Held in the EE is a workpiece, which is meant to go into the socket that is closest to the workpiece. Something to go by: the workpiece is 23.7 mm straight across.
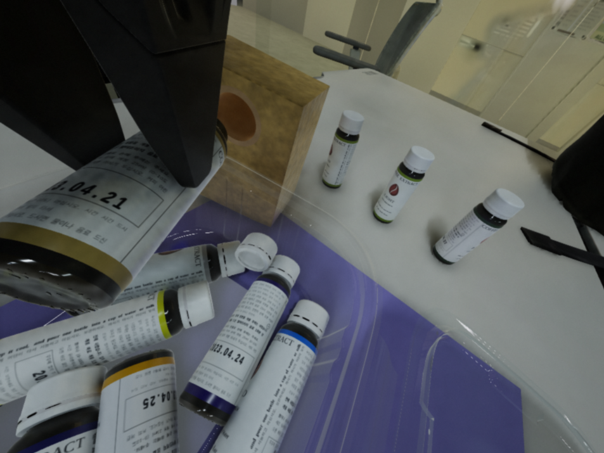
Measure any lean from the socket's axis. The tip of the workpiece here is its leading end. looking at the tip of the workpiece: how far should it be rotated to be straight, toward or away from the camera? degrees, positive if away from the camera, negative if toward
-10°

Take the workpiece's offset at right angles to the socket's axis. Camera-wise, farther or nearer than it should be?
Nearer

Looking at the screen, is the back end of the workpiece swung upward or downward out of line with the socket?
downward

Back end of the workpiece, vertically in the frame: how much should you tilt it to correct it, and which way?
8°, up
